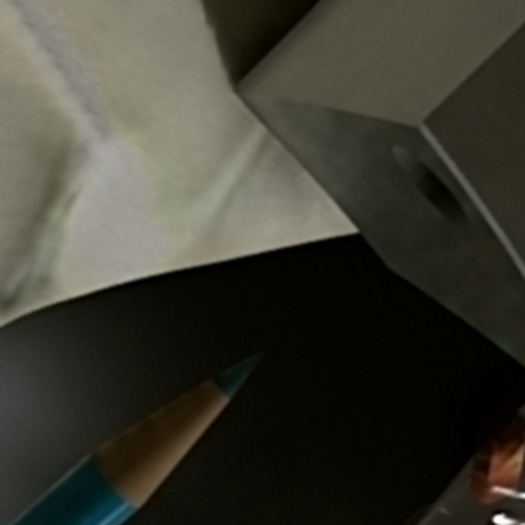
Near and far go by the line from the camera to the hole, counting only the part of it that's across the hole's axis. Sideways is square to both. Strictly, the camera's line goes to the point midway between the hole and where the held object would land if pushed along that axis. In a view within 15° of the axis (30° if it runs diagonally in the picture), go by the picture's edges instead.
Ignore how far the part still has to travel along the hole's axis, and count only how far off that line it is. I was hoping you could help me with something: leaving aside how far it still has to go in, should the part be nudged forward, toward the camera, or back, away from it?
forward

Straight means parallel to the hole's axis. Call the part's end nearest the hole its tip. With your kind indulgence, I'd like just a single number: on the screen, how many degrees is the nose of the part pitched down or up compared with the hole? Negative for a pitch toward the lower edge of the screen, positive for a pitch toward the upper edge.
-1.6°

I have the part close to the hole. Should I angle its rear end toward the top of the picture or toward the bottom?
Bottom
